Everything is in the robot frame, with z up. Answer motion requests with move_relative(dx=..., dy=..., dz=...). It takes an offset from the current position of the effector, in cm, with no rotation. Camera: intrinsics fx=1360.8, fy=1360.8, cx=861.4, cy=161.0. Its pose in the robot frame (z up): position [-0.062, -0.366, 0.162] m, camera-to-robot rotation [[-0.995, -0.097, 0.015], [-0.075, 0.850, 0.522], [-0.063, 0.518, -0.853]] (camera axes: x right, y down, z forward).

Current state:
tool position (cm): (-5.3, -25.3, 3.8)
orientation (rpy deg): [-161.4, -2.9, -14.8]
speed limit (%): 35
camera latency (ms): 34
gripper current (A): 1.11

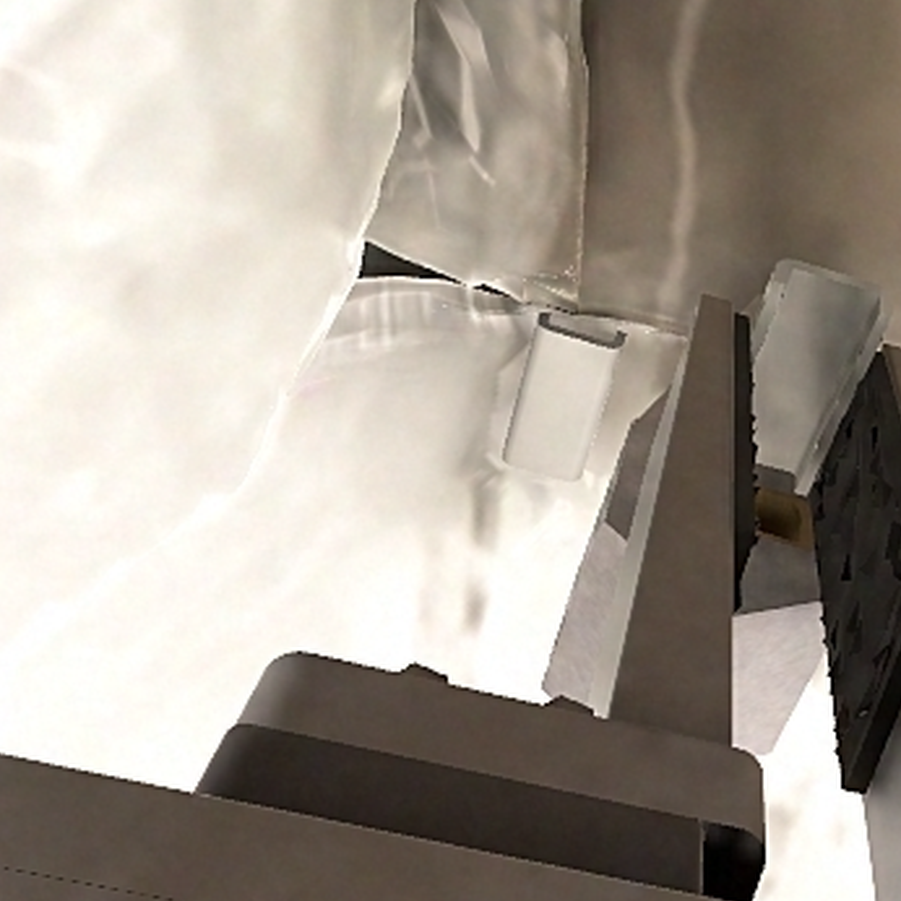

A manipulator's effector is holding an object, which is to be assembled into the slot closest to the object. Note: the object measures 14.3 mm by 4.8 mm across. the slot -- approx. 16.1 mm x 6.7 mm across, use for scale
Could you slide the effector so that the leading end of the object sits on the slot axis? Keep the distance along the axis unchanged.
move_relative(dx=0.0, dy=0.0, dz=0.4)
